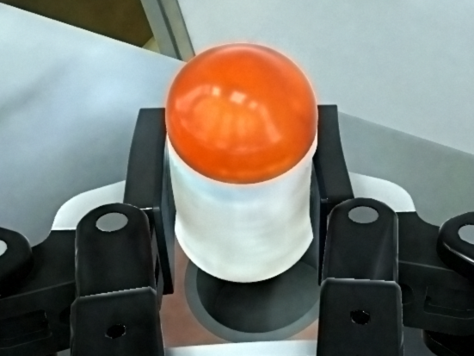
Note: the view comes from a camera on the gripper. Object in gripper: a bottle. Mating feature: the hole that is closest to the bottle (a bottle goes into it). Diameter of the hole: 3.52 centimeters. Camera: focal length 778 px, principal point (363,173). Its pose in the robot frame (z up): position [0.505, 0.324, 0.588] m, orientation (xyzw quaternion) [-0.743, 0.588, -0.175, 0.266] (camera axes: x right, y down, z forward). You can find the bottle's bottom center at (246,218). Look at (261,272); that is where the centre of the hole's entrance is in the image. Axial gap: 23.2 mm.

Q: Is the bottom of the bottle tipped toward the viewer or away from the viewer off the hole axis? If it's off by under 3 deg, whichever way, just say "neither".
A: Away
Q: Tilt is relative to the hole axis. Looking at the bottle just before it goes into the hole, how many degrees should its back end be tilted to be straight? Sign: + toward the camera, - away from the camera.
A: -11°
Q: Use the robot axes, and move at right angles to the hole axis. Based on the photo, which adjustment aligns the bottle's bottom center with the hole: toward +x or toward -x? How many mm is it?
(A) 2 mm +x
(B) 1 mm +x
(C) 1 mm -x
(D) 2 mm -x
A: D
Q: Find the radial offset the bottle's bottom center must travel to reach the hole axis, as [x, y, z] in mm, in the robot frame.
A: [-1.8, -0.8, 0.0]
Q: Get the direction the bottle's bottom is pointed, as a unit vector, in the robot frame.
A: [0.10, 0.20, -0.98]
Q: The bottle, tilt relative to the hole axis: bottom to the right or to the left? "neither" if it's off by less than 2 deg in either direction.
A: Left
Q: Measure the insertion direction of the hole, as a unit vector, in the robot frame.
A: [0.00, 0.00, -1.00]
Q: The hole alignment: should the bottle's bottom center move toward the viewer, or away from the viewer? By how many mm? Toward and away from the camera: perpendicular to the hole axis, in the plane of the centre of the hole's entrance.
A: 2 mm toward
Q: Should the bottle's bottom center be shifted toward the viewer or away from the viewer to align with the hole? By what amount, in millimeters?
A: 2 mm toward
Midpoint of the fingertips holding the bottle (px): (244,143)
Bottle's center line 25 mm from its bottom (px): (244,169)
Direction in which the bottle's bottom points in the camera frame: [-0.11, 0.48, 0.87]
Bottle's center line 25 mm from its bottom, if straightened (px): (226,155)
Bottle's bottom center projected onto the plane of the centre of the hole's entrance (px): (261,266)
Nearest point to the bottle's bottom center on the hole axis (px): (247,224)
